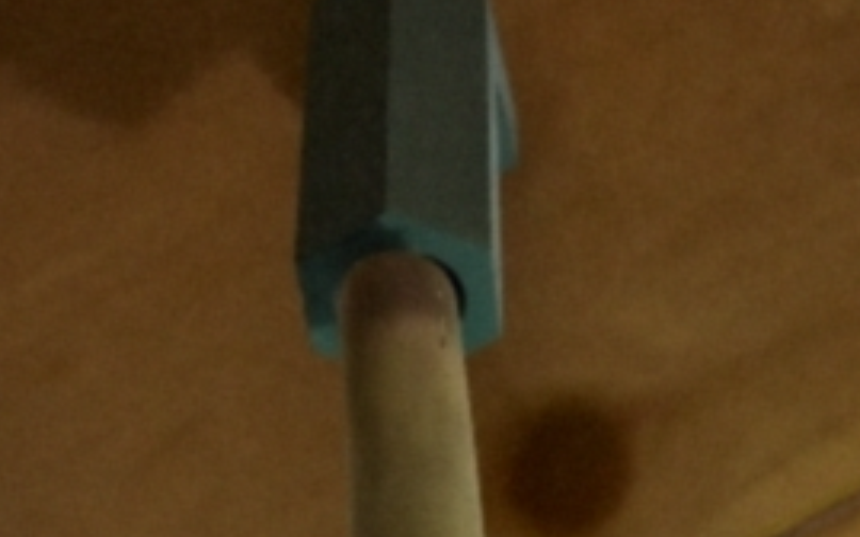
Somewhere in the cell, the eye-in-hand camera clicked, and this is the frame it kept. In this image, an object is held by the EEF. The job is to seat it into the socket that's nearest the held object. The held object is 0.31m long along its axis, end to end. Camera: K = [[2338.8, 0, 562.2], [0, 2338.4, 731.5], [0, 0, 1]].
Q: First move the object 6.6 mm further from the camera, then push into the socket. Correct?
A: No. Tilt the object's back end 3° to the left and 3° further from the camera, pivoting on its leading end. Then make that move, and guide it straight in.
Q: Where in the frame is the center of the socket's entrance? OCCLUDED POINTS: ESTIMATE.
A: (399, 301)
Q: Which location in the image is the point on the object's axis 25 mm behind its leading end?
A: (408, 450)
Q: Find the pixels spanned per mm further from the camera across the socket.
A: 7.7
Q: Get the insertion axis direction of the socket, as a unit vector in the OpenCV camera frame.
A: [-0.03, -0.77, 0.64]
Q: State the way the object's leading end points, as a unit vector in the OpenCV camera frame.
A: [-0.10, -0.73, 0.67]
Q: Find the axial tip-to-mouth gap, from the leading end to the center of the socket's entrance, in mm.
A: 5.4 mm
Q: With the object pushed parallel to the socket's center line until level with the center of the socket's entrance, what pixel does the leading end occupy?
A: (396, 249)
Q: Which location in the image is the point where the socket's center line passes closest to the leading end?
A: (399, 336)
